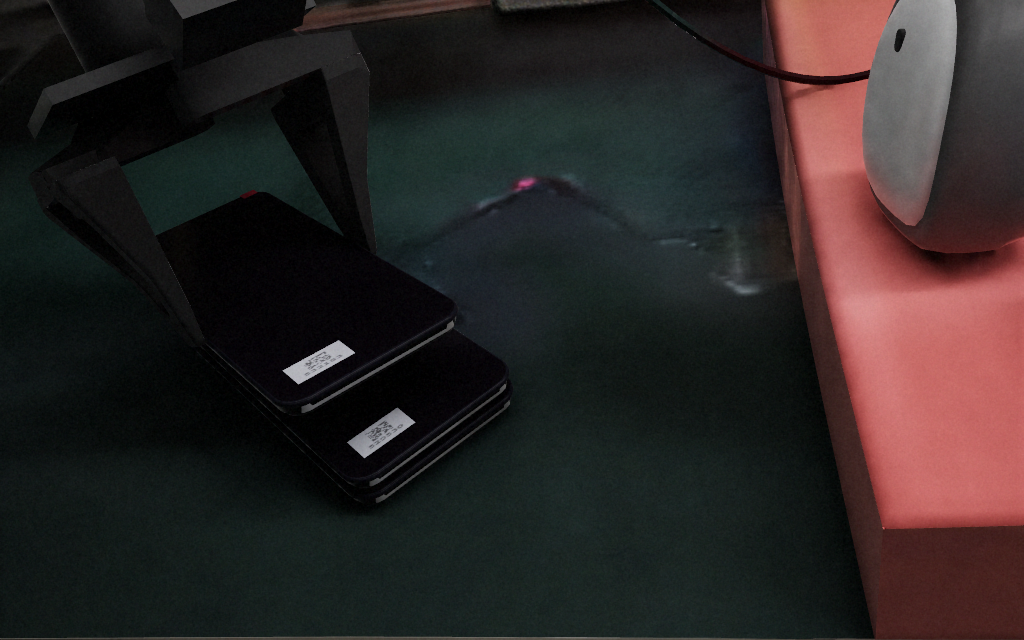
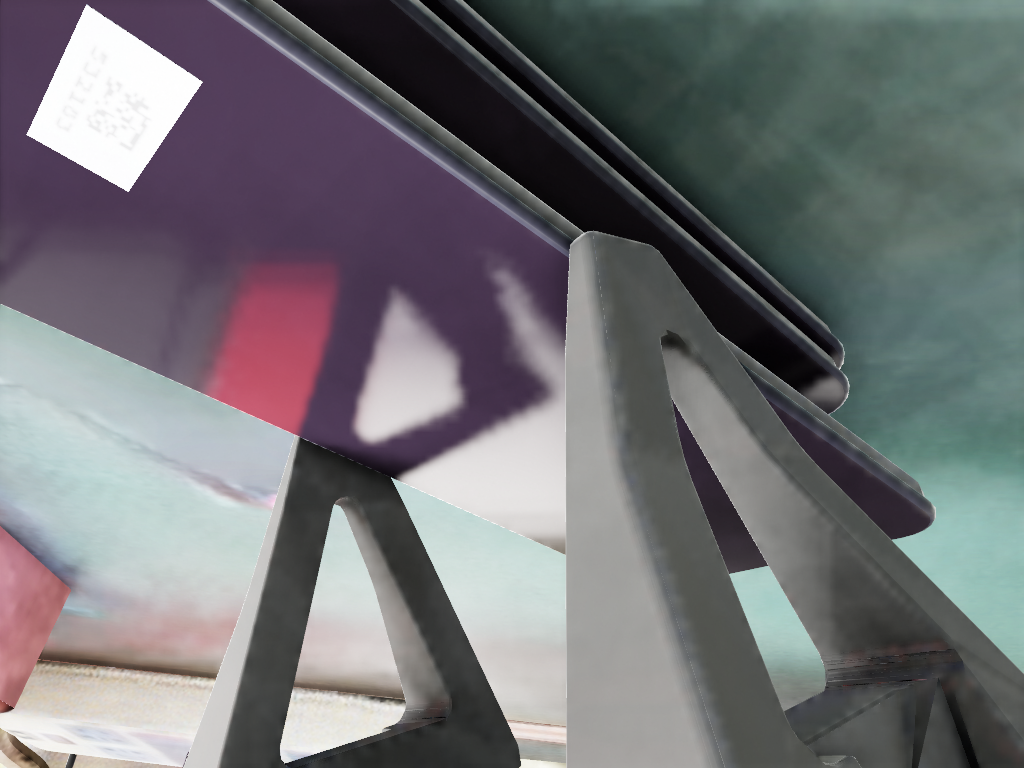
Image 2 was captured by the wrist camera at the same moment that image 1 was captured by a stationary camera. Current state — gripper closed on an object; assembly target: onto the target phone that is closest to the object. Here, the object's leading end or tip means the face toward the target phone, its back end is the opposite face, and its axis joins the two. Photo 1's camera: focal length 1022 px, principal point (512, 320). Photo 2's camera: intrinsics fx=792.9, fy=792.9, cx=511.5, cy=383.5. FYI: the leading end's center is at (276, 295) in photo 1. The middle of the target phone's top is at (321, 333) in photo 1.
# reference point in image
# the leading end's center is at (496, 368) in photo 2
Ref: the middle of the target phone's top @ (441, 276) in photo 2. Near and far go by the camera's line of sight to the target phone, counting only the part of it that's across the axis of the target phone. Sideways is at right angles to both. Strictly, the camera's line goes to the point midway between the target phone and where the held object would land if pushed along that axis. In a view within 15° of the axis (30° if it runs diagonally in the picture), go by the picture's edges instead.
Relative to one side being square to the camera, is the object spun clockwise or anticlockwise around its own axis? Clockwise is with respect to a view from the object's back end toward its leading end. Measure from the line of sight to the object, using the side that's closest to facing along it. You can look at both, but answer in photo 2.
clockwise

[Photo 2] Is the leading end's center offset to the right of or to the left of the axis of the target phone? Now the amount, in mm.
right, 13.0 mm

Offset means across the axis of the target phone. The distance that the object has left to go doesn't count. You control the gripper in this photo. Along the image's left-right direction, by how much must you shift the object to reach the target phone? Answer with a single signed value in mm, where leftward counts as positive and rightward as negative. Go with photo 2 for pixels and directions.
+13.0 mm

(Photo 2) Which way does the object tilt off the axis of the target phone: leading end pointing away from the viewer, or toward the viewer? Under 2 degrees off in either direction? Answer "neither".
toward

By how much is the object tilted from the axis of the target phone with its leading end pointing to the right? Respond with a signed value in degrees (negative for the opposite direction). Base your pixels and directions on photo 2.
-1

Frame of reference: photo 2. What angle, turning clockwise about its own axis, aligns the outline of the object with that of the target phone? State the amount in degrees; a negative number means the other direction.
-1

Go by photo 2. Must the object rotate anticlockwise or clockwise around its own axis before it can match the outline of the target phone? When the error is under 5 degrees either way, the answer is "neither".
neither
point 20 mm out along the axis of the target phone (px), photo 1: (306, 296)
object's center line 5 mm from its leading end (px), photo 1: (273, 285)
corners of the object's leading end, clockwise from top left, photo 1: (123, 270), (264, 205), (464, 326), (294, 424)
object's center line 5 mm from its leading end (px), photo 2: (492, 392)
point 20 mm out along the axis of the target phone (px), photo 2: (422, 356)
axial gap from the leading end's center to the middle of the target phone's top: 20.6 mm
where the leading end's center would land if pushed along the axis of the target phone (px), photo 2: (510, 284)
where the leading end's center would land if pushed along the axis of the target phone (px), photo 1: (292, 333)
